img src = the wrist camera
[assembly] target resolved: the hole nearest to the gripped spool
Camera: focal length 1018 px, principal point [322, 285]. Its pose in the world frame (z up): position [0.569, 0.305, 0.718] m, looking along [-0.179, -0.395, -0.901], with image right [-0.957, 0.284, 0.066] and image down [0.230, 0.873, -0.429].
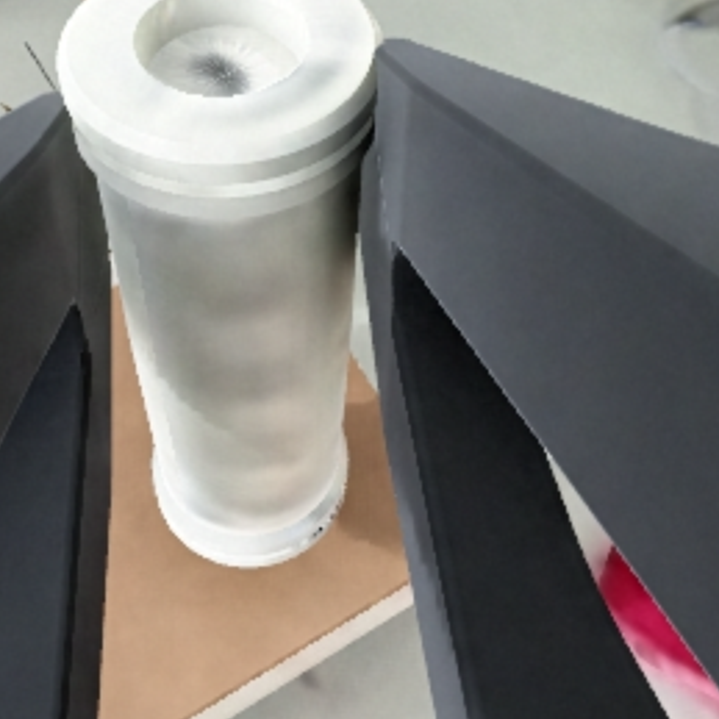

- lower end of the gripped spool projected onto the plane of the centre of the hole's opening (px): [251, 509]
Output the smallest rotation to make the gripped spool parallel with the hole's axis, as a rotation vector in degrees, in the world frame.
[-12, 1, 0]
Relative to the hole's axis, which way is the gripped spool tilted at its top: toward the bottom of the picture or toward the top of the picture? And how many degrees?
12° up
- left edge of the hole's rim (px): [151, 463]
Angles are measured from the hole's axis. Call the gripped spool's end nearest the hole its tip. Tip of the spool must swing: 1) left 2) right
1
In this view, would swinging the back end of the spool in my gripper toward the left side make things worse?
Yes
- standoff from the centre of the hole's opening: 13.0 mm
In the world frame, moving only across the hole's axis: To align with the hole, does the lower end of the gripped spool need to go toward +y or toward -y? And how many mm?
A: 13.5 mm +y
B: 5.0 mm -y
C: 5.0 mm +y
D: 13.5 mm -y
B
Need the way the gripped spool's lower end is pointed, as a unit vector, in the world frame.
[0.02, 0.21, -0.98]
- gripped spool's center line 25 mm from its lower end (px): [242, 343]
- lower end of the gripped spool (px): [252, 479]
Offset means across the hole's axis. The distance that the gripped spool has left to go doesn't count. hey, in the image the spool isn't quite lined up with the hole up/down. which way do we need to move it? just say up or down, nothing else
up
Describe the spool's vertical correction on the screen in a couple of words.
Move it up
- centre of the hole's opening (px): [250, 465]
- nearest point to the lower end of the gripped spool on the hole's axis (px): [250, 432]
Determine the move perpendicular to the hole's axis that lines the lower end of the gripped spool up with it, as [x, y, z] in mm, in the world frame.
[-1.1, -5.0, 0.0]
